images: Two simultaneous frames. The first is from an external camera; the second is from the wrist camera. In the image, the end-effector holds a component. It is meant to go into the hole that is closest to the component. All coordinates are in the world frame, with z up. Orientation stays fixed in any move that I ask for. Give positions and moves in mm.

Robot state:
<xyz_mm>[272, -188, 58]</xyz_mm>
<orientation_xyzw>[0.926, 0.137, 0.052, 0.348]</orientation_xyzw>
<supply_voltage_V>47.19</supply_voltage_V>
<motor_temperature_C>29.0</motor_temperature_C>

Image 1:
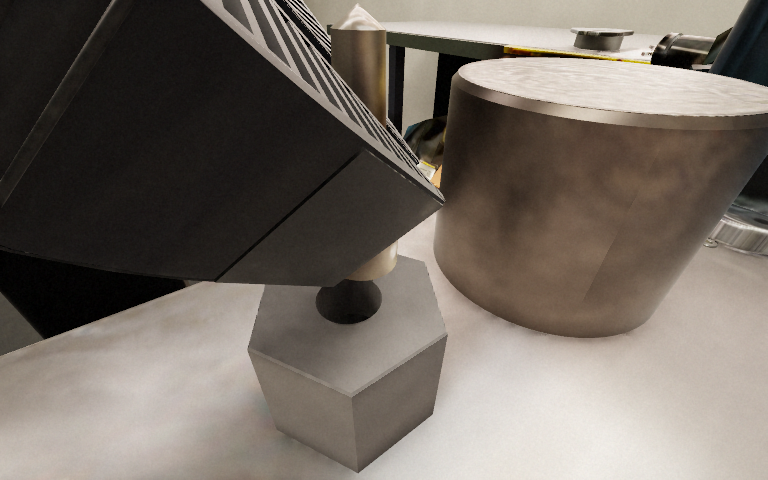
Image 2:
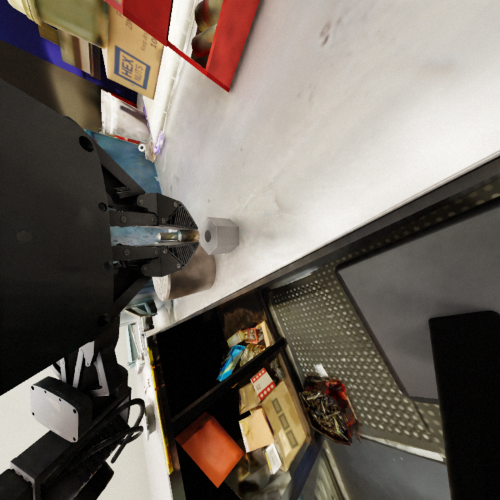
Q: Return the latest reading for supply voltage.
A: 47.19 V
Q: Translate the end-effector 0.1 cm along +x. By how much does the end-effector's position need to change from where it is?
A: [1, 0, 0]
